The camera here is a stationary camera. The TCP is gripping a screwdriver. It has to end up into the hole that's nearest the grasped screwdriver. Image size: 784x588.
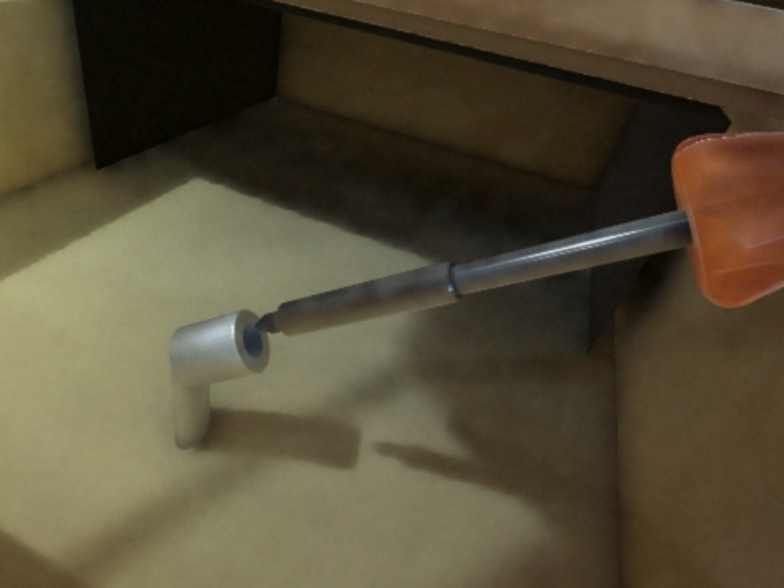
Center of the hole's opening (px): [252, 340]
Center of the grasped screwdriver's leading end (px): [255, 327]
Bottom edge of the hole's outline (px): [257, 358]
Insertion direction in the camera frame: [-0.90, 0.24, 0.37]
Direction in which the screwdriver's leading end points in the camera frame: [-0.83, 0.20, 0.52]
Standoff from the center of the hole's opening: 2.1 mm
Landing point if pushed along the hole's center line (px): [249, 328]

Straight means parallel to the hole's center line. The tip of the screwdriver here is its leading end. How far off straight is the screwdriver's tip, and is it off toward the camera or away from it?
9.8°, away from the camera

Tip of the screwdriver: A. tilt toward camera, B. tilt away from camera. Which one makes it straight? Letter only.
A

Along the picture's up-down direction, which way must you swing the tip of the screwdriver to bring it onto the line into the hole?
Downward

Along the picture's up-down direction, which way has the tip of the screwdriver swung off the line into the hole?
Upward

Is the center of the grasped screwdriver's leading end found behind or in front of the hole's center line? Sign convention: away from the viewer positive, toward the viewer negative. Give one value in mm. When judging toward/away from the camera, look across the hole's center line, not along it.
-0.3
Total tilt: 9.9°
